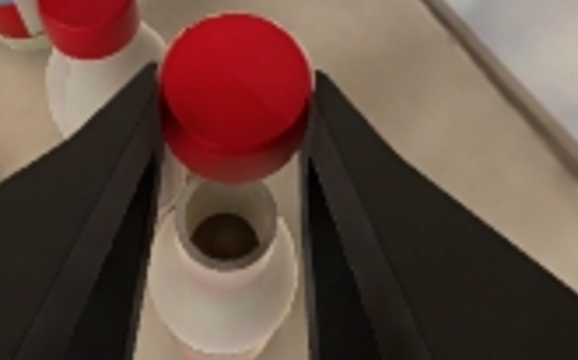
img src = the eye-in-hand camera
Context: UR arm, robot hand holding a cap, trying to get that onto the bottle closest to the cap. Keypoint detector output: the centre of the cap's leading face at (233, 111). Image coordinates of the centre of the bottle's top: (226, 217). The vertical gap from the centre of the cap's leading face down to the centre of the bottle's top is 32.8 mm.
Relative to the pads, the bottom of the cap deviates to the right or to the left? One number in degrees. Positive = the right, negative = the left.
0

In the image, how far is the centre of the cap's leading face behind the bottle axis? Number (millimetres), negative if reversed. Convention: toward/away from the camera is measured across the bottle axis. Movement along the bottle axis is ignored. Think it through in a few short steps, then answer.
Bottom at (233, 111), bottle at (226, 217)
Gap along the axis ≈ 32.8 mm
Pushed straight on, it lands at (230, 172)
Its miss has a component of 45.1 px away from the viewer
Scale that way ≈ 4.8 px/mm
Offset = 45.1 / 4.8 = 9.4 mm
Final answer: 9.4

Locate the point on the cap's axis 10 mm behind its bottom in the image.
(235, 88)

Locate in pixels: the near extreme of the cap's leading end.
(229, 185)

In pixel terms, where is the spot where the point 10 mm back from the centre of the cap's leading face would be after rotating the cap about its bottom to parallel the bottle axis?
(235, 87)
